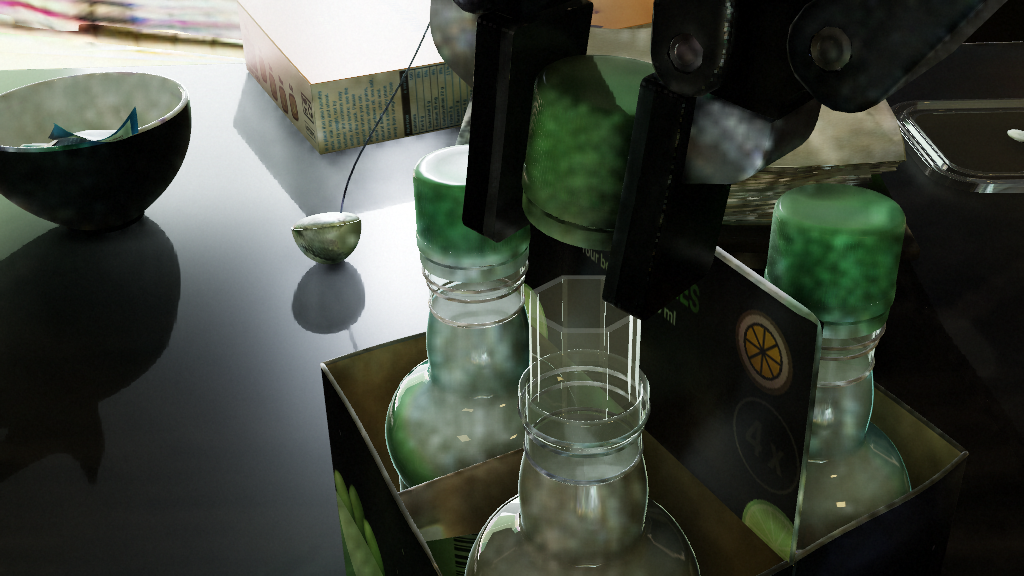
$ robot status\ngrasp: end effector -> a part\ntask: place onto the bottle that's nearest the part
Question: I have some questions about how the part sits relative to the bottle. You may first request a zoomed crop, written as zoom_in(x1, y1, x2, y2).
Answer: zoom_in(380, 30, 730, 380)
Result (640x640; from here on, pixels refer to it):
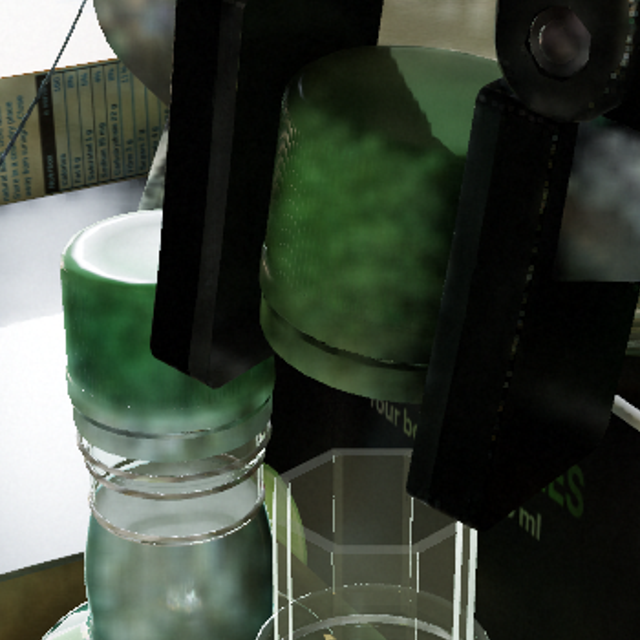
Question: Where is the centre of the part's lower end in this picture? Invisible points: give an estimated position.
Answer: (396, 331)
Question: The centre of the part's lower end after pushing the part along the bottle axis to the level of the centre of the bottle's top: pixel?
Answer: (393, 502)
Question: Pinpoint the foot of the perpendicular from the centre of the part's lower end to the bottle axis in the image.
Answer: (375, 328)
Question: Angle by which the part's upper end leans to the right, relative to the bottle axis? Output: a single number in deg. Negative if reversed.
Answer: 7
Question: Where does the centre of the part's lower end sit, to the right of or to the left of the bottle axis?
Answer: right
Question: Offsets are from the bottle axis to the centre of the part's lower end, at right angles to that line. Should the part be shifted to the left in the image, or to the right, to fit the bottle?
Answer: It should be shifted to the left.
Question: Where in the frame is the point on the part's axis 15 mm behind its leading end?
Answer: (419, 181)
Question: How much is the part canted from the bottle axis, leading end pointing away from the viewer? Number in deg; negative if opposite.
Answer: 3
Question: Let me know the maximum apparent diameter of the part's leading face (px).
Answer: 275
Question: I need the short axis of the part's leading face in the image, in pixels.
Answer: 135
